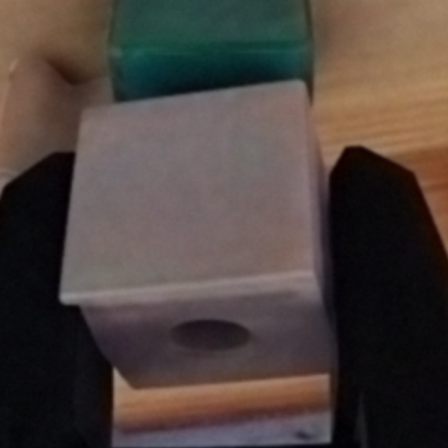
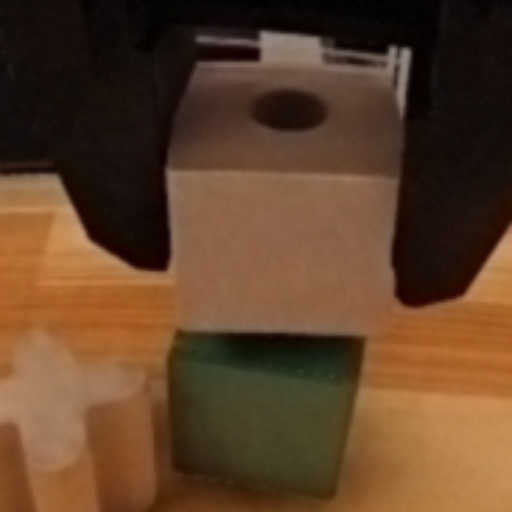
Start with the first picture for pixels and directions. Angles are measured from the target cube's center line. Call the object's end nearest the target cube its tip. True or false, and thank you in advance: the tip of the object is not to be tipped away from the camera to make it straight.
False

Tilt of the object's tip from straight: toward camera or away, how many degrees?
Toward, 6°

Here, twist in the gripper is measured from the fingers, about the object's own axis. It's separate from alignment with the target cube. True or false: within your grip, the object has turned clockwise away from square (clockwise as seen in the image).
False

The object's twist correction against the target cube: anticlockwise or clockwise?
The twist correction is clockwise.

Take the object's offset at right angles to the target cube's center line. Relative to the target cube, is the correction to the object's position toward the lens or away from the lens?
Away from the lens
